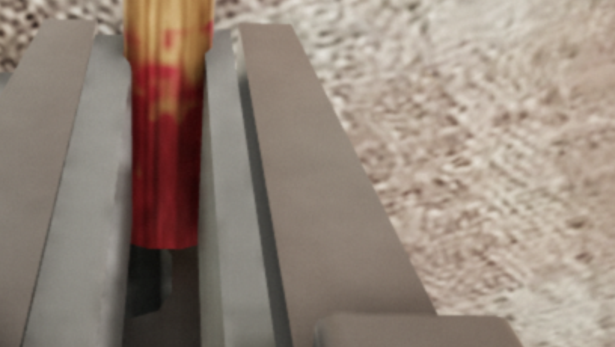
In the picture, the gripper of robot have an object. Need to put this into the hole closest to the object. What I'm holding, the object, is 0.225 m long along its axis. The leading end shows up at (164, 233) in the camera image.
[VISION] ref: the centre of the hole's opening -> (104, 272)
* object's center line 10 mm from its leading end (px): (166, 130)
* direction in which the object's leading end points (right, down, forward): [-0.02, 0.84, 0.54]
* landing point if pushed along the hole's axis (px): (164, 259)
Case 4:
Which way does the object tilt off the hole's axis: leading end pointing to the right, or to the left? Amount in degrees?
1 degree left
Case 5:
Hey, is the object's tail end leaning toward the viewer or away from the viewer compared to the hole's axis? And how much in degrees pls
1 degree toward
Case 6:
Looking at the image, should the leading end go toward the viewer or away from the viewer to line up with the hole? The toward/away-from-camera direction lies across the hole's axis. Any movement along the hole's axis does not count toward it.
toward
